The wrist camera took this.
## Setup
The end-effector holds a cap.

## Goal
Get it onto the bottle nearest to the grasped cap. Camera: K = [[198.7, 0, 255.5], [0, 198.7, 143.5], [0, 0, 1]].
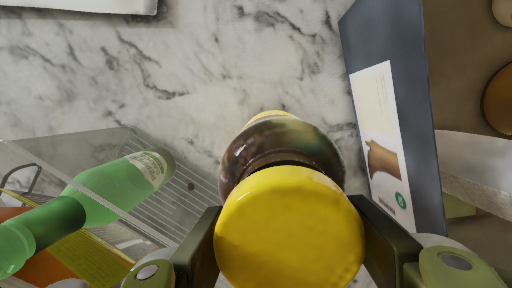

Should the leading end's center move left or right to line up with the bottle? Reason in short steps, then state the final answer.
Leading end at (285, 225), bottle at (284, 211)
Gap along the axis ≈ 6.5 mm
Pushed straight on, it lands at (283, 217)
Its miss has a component of 2.0 px left
Scale that way ≈ 2.16 px/mm
Offset = 2.0 / 2.16 = 0.9 mm
Answer: right
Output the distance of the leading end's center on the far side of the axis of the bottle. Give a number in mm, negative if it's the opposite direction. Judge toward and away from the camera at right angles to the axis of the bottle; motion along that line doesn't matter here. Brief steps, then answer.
Leading end at (285, 225), bottle at (284, 211)
Gap along the axis ≈ 6.5 mm
Pushed straight on, it lands at (283, 217)
Its miss has a component of 6.2 px away from the camera
Scale that way ≈ 1.96 px/mm
Offset = 6.2 / 1.96 = 3.2 mm
Answer: 3.2
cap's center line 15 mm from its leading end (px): (288, 253)
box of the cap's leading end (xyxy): [221, 165, 352, 277]
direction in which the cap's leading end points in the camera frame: [0.05, -0.26, 0.96]
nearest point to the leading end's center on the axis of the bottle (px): (286, 219)
